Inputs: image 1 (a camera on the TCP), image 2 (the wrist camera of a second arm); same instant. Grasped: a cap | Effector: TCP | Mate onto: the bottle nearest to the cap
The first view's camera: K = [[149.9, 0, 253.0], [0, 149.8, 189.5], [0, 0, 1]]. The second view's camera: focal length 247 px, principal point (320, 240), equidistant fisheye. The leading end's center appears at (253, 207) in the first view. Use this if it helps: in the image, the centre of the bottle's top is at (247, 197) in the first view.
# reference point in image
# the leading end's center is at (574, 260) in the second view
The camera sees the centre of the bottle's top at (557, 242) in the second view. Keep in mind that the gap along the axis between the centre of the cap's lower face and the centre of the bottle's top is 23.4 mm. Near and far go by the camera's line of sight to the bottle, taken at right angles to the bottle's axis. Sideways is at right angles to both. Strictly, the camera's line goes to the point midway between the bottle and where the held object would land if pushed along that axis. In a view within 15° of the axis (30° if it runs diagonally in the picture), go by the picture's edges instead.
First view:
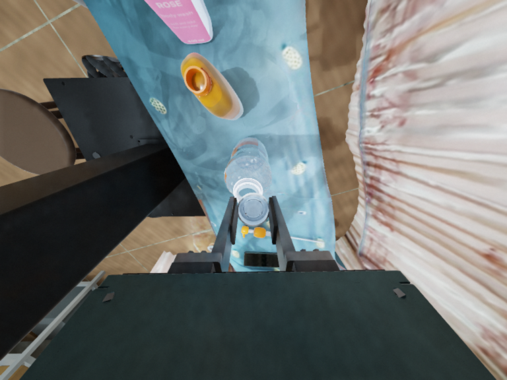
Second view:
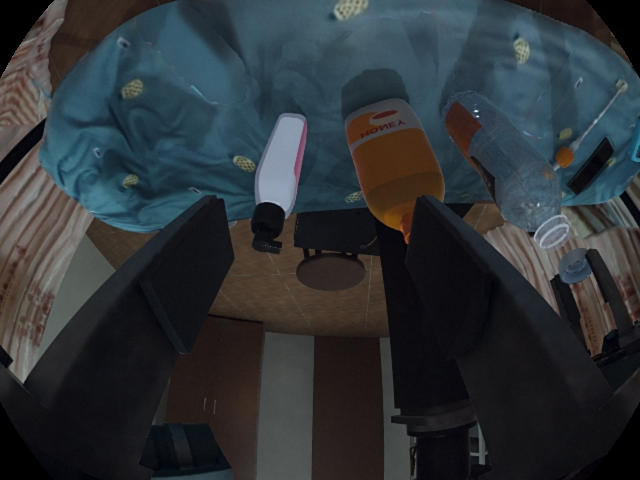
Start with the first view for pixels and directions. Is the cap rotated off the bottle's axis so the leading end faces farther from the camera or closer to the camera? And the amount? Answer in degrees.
Farther, 18°

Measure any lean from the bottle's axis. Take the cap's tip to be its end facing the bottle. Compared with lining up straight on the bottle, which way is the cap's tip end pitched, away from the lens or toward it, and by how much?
Away from the lens, 18°

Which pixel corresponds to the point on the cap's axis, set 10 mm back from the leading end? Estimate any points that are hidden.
(253, 210)

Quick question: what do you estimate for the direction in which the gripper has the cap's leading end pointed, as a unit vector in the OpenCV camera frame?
[0.00, -0.17, 0.99]

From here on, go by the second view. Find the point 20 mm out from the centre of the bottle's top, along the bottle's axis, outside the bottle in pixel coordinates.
(566, 262)

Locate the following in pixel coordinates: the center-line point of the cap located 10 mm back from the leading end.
(577, 270)

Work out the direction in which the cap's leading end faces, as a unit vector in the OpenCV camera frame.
[0.31, -0.73, 0.61]

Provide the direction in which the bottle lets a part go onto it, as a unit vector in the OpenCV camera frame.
[0.01, -0.80, 0.60]

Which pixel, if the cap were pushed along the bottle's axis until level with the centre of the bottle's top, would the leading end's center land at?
(562, 238)

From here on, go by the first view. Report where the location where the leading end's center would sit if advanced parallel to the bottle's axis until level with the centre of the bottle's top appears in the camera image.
(253, 197)
